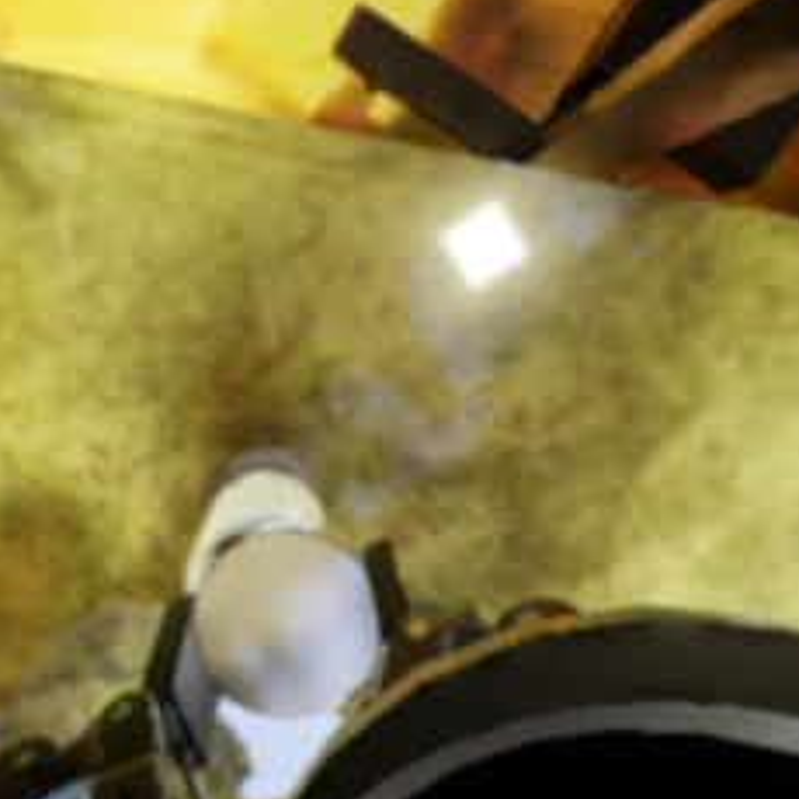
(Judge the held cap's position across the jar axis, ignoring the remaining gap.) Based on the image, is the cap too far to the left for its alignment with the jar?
No
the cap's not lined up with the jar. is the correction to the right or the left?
to the left
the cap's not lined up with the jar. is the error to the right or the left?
to the right
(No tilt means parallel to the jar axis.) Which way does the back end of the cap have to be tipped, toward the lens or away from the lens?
Away from the lens
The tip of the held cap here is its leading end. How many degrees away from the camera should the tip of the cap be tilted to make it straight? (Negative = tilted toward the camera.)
-8°
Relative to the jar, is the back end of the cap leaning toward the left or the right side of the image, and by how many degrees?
Toward the left side, 10 degrees
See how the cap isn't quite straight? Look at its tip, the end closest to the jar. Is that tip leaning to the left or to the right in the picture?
Right
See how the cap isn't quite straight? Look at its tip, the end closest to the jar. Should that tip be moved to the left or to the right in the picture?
Left
